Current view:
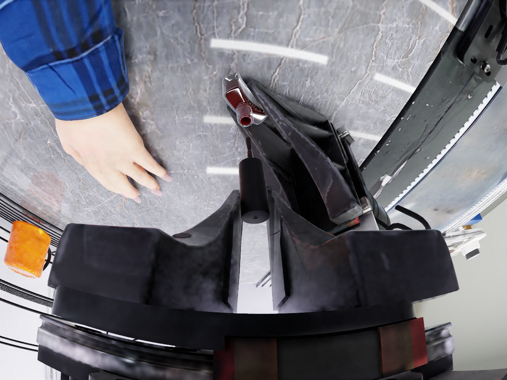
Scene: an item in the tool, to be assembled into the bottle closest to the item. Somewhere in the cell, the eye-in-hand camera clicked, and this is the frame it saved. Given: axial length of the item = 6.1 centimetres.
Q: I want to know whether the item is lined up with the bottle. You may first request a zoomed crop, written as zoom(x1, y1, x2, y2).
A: zoom(190, 80, 290, 180)
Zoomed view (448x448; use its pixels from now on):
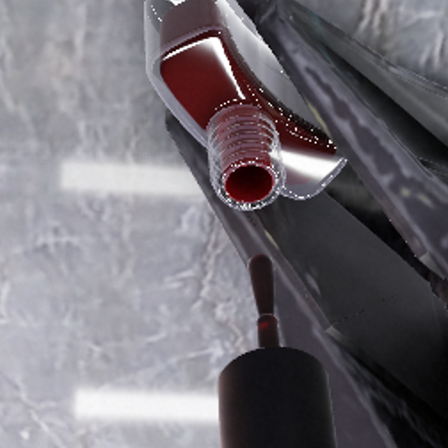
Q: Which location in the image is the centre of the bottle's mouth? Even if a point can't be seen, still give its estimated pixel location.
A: (249, 184)
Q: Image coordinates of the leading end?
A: (260, 260)
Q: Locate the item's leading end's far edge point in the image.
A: (261, 269)
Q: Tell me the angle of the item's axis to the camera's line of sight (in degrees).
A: 42°
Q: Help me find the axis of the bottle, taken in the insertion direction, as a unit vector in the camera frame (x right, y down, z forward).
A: [-0.09, -0.82, 0.57]
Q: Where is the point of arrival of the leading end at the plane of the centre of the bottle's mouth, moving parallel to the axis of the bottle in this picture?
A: (253, 200)
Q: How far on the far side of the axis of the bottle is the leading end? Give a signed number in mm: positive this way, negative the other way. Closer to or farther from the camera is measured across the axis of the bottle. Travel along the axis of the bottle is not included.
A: 3.4
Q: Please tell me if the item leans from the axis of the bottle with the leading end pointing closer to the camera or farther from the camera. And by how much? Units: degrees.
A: farther, 1°
